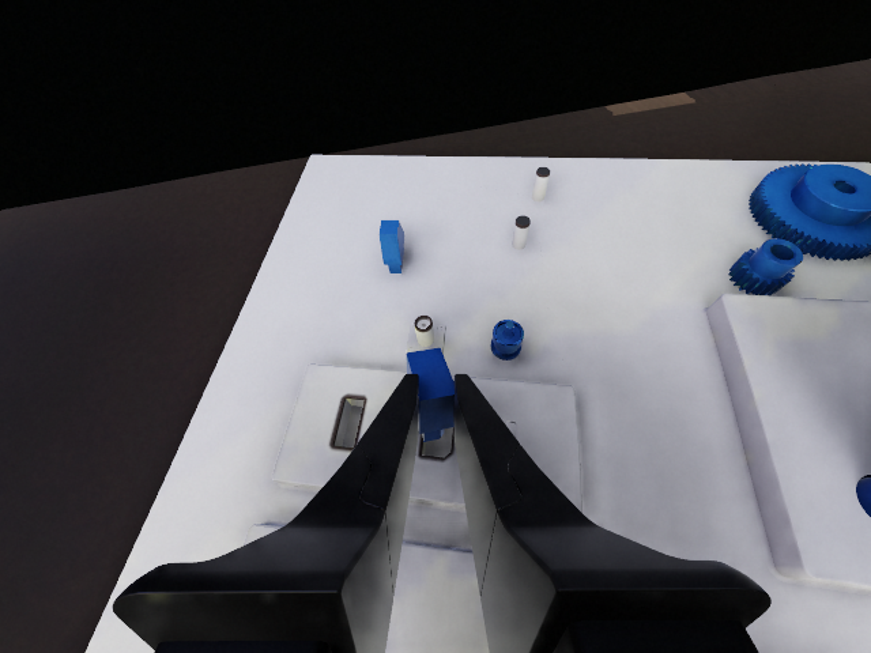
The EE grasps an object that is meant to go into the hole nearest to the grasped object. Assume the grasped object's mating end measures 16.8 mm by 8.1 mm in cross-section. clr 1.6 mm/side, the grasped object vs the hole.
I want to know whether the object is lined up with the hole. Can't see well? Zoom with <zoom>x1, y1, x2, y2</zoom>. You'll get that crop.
<zoom>360, 360, 500, 500</zoom>
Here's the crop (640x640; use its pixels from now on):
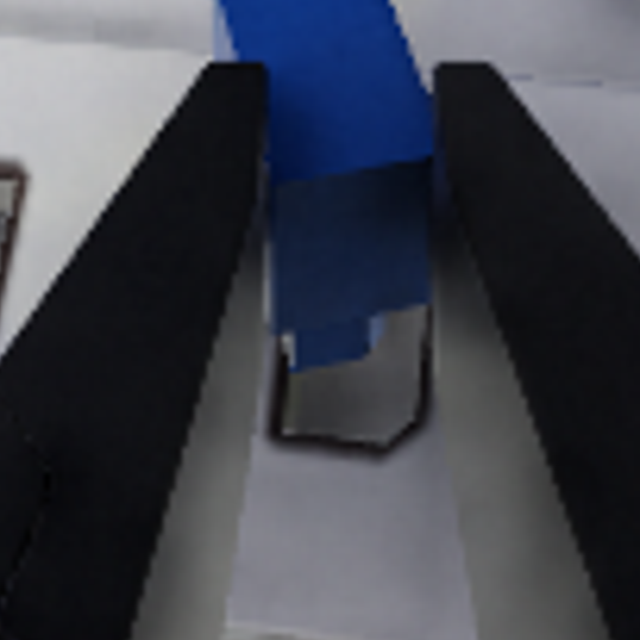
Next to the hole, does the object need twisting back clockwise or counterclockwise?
clockwise
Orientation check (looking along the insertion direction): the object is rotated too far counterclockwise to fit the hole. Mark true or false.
True
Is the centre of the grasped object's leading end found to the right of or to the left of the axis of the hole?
Left
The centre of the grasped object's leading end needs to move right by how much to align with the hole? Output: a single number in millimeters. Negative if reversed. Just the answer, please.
2.3
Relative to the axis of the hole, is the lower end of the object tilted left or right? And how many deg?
Left, 10°
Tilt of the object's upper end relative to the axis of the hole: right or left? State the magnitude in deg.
Right, 10°
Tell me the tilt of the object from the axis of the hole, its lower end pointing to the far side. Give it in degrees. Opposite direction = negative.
-17
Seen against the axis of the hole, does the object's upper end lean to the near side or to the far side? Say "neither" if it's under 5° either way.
Far side
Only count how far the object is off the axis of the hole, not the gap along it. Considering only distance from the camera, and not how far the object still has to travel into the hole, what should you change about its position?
Move it closer to the camera
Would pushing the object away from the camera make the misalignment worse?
Yes
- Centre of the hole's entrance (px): (359, 322)
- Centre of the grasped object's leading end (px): (316, 273)
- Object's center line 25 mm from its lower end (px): (322, 64)
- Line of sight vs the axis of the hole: 15°
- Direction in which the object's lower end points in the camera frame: [-0.03, 0.76, 0.65]
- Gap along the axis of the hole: 13.9 mm
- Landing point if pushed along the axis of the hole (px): (330, 319)
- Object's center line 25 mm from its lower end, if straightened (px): (284, 168)
